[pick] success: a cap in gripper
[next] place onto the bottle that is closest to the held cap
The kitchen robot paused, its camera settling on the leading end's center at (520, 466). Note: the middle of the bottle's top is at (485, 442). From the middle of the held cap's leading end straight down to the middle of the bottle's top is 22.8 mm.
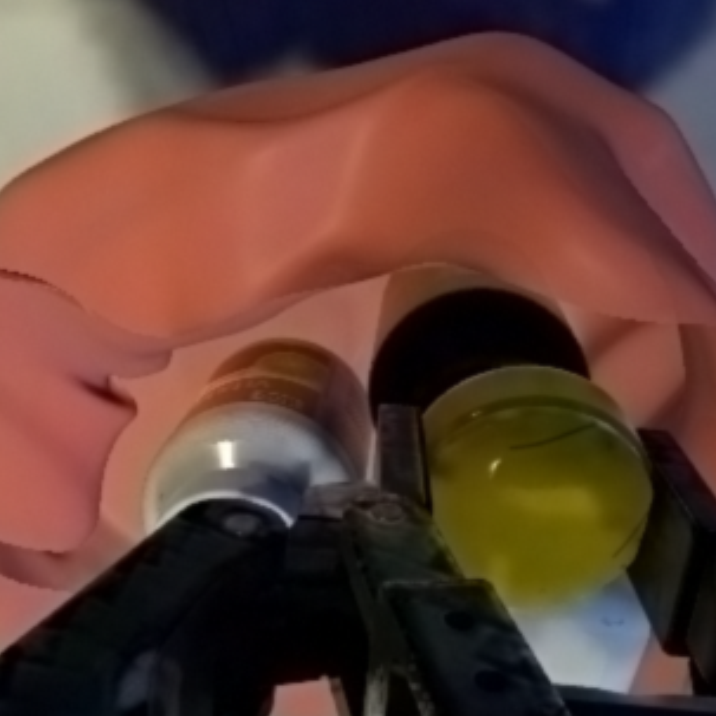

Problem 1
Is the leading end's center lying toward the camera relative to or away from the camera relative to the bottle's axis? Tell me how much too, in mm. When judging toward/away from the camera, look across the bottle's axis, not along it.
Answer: 3.9 mm toward

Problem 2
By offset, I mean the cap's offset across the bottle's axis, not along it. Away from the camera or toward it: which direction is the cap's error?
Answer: Toward the camera.

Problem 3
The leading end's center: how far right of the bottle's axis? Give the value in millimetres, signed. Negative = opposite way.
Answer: 5.4

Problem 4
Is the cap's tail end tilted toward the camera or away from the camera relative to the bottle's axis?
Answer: Away

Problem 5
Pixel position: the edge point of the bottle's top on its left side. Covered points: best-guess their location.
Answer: (406, 456)

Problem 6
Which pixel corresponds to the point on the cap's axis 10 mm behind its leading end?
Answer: (527, 501)

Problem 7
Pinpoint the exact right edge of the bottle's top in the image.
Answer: (566, 427)

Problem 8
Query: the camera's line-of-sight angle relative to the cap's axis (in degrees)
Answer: 35.3

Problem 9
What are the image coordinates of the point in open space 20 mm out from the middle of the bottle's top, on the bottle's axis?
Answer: (492, 485)

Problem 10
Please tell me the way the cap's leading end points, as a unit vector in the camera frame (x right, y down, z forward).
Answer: [0.03, -0.48, 0.88]

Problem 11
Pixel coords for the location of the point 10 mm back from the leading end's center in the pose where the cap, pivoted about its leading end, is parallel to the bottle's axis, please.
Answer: (526, 492)

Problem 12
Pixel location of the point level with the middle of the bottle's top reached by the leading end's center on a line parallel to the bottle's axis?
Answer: (509, 419)

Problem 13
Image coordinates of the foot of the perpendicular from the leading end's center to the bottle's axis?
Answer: (493, 492)
